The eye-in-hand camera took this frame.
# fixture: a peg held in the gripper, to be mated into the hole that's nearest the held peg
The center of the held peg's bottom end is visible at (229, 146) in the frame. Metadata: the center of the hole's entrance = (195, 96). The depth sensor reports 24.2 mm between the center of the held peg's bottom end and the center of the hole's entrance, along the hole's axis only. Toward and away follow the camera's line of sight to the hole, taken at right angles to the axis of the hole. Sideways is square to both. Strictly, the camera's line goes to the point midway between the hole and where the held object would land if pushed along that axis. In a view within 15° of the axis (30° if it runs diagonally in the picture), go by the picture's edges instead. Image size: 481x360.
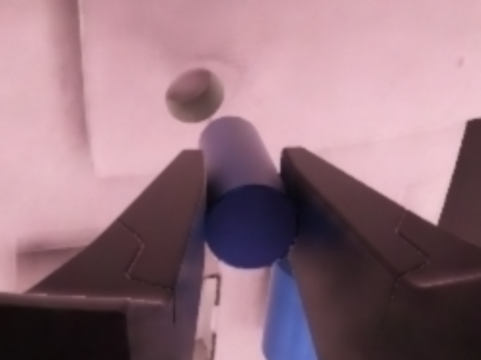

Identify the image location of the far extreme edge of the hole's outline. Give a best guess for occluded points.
(208, 118)
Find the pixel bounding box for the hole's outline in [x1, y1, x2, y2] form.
[166, 68, 224, 123]
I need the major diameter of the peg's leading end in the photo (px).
64
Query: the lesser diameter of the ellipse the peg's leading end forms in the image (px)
60
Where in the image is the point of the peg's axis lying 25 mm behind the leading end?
(238, 179)
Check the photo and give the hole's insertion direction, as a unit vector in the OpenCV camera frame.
[-0.24, -0.38, 0.90]
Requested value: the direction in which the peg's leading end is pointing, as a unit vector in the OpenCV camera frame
[0.01, -0.12, 0.99]
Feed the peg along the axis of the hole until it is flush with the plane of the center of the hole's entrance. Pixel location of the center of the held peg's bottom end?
(203, 102)
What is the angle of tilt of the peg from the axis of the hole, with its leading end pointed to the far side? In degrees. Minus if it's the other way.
20.9
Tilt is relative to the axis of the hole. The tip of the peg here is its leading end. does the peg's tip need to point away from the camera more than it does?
no
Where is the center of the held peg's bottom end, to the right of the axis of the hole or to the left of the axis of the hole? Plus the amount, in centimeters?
0.10 cm right
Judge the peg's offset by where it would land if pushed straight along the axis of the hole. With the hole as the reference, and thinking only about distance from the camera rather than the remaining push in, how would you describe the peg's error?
Further from the camera than the target
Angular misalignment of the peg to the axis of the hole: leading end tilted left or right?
Right
